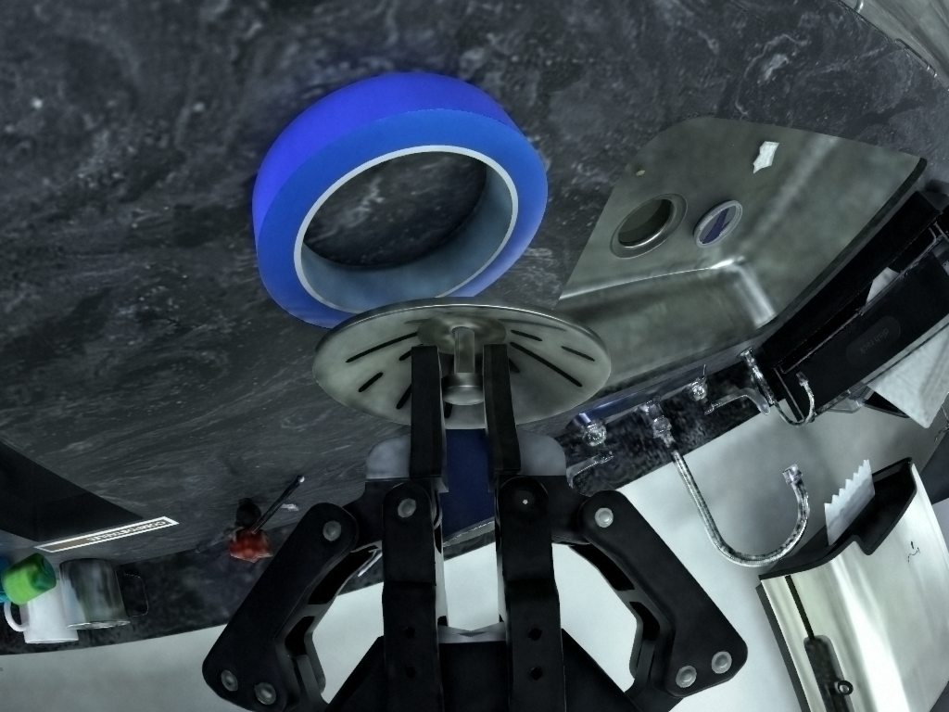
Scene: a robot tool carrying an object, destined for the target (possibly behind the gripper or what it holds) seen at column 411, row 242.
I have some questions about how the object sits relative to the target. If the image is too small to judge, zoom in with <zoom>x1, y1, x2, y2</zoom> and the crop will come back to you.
<zoom>260, 50, 670, 460</zoom>
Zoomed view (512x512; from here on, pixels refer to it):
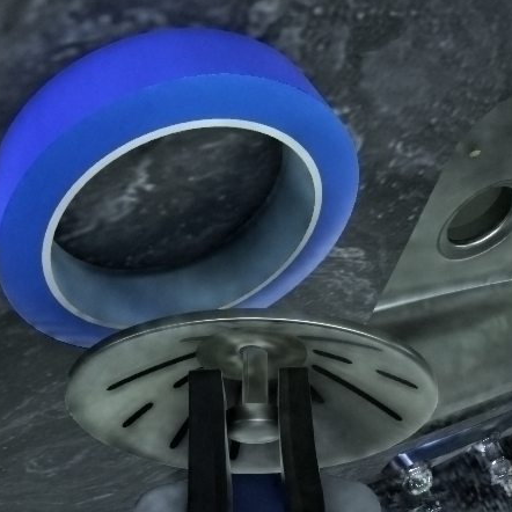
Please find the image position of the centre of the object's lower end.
[250, 349]
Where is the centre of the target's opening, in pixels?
[188, 240]
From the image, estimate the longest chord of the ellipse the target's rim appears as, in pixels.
277 px
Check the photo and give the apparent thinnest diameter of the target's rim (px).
181 px
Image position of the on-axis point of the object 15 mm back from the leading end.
[251, 406]
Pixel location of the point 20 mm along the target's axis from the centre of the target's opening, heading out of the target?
[211, 295]
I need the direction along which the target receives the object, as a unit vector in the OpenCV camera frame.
[-0.37, -0.83, 0.41]
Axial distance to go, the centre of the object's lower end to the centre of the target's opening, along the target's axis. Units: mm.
39 mm
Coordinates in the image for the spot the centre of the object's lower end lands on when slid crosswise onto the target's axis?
[236, 354]
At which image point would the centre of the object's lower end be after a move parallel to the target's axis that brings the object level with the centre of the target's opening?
[200, 236]
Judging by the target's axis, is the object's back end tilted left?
Yes
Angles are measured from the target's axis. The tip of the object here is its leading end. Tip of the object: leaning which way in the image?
Right
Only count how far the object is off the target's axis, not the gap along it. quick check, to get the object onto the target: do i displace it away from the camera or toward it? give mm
toward the camera, 1 mm
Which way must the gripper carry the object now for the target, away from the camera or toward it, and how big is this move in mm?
Toward the camera, 1 mm.
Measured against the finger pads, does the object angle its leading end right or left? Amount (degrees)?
Right, 2°
